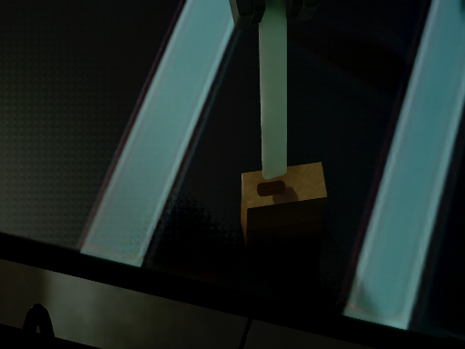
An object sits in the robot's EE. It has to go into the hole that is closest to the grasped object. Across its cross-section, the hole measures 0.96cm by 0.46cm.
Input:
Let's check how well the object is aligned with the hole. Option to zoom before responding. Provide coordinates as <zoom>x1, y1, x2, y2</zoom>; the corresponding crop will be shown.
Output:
<zoom>230, 130, 330, 230</zoom>
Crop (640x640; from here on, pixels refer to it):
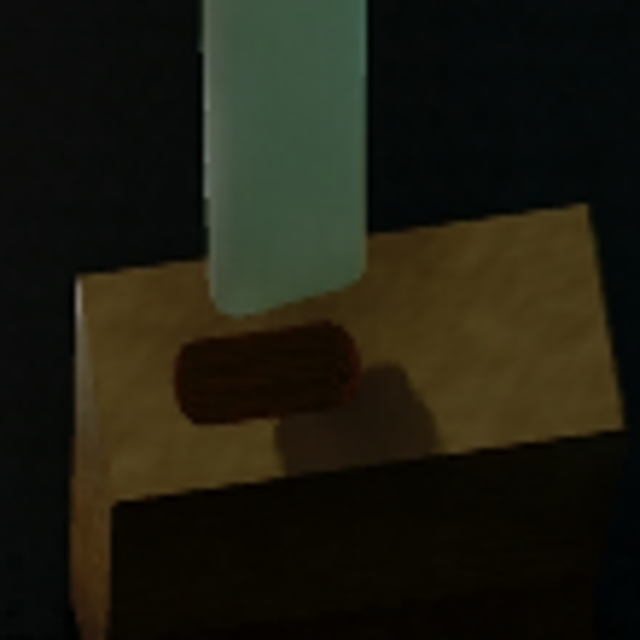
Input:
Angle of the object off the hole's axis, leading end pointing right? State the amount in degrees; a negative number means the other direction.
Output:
3
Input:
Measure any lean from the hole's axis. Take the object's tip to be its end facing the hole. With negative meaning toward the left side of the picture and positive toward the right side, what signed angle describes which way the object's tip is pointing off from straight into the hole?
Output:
+3°
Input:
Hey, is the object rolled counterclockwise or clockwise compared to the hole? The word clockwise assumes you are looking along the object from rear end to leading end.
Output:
counterclockwise
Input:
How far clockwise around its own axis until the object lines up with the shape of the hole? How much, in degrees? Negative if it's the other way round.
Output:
9
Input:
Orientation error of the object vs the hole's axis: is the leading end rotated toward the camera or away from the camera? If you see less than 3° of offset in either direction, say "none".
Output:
toward
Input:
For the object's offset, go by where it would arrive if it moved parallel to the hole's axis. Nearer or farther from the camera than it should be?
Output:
farther
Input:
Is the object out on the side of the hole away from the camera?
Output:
Yes
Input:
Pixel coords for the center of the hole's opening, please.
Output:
x=266, y=374
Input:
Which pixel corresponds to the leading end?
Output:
x=286, y=276
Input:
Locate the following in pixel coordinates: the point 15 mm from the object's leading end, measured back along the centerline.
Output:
x=284, y=121
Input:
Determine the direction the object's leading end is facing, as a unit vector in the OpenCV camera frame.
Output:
[0.03, 0.51, 0.86]
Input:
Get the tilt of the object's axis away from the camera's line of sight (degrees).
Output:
31°
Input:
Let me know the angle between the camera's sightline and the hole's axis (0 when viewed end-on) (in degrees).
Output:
15°
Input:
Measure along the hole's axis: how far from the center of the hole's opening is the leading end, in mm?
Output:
Hard to tell from nearly end-on: roughly 0 to 31 mm. A side view would help.
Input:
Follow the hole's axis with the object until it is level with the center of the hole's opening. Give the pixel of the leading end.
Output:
x=284, y=293
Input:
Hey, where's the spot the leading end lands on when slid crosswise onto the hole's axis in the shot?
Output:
x=268, y=357
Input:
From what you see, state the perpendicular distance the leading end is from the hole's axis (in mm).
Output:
4 mm
